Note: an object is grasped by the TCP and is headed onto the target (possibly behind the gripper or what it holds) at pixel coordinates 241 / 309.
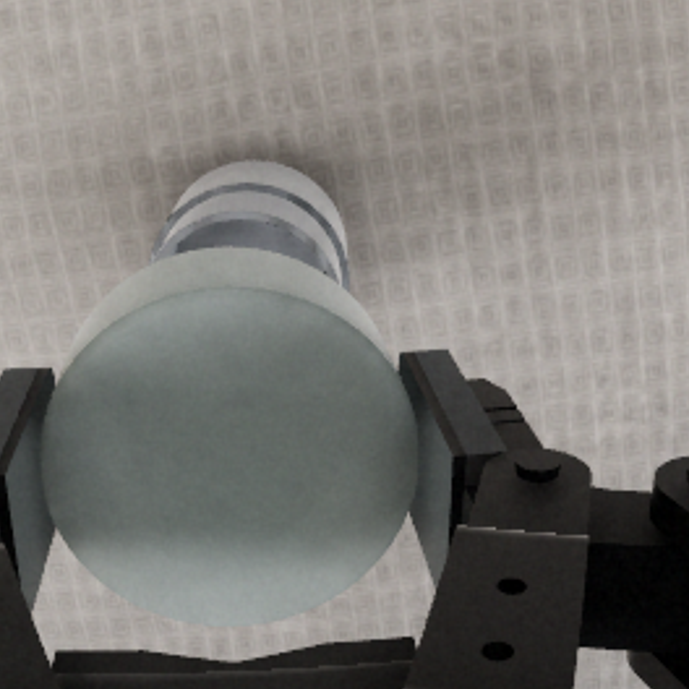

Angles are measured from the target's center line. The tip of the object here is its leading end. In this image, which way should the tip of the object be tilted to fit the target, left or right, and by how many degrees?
Right, 5 degrees
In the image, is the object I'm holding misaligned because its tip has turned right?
No
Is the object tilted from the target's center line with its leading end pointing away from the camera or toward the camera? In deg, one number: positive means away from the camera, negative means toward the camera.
2
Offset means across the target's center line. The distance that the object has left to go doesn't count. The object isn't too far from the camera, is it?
No, it isn't.
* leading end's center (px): (228, 409)
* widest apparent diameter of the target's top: 202 px
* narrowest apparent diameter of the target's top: 187 px
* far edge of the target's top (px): (221, 400)
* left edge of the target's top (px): (142, 287)
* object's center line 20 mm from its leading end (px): (229, 466)
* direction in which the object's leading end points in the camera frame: [0.03, -0.19, 0.98]
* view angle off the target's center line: 19°
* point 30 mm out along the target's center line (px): (230, 357)
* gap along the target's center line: 74.4 mm
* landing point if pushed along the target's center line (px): (256, 273)
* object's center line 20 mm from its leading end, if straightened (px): (215, 467)
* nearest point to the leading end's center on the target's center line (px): (207, 457)
